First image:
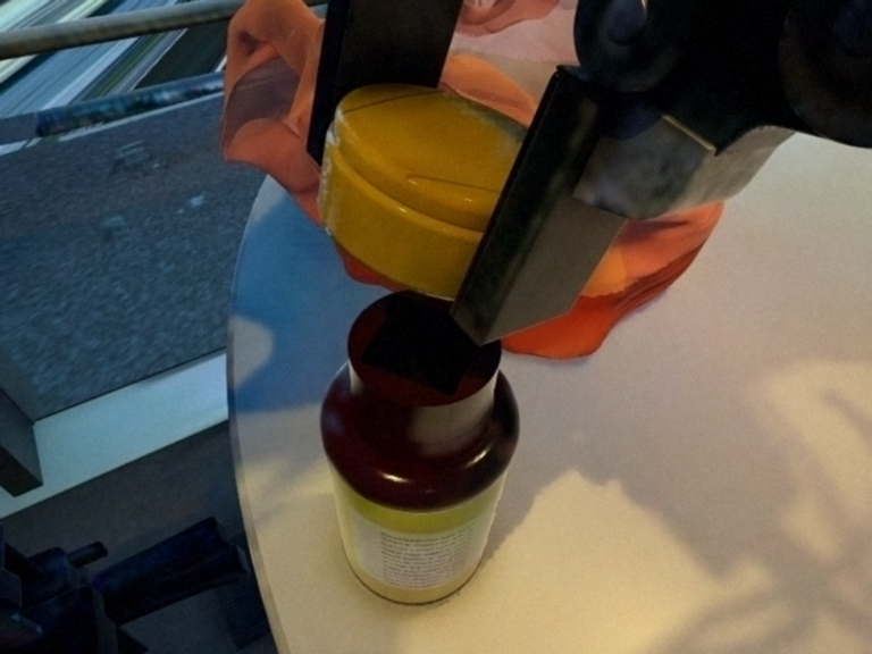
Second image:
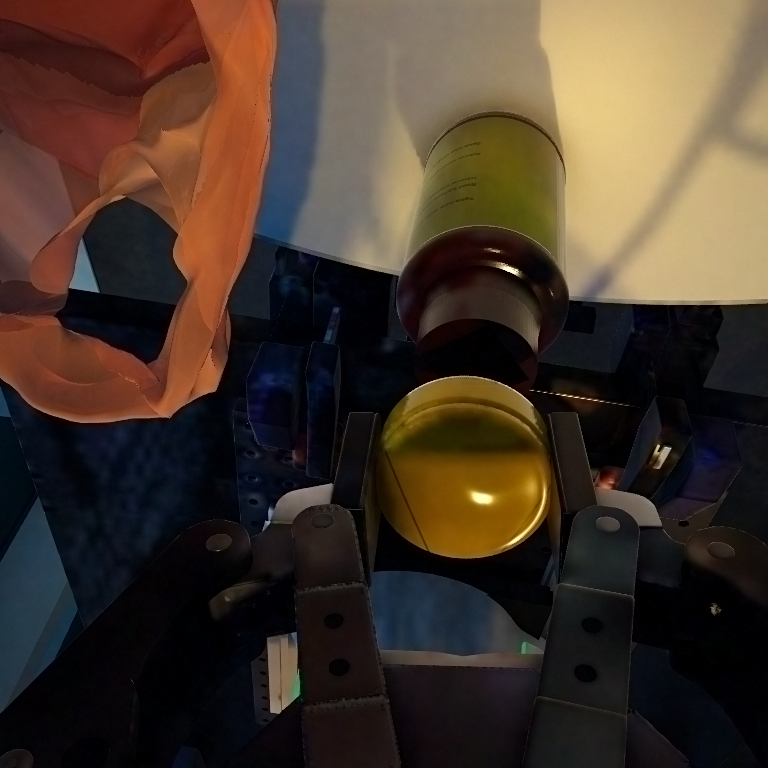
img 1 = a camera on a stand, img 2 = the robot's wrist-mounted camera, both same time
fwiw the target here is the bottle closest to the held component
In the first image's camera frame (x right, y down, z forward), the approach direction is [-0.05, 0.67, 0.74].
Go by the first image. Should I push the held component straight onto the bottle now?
Not yet. Tilt the held component's back end 15 degrees left and 7 degrees to the near side, pivoting on its leading end. Then guide it straight on.
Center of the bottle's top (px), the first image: [425, 342]
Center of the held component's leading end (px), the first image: [433, 224]
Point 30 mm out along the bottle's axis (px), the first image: [431, 230]
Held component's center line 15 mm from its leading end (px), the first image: [462, 145]
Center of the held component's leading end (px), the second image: [464, 451]
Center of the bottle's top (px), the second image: [474, 366]
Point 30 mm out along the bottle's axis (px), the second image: [465, 450]
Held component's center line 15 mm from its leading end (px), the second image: [463, 487]
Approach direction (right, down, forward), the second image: [0.15, -0.68, 0.72]
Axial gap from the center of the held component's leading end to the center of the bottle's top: 30.7 mm
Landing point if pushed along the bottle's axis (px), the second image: [473, 365]
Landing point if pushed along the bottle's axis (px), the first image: [426, 339]
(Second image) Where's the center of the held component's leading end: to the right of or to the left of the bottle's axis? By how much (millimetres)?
Left, 0.4 mm
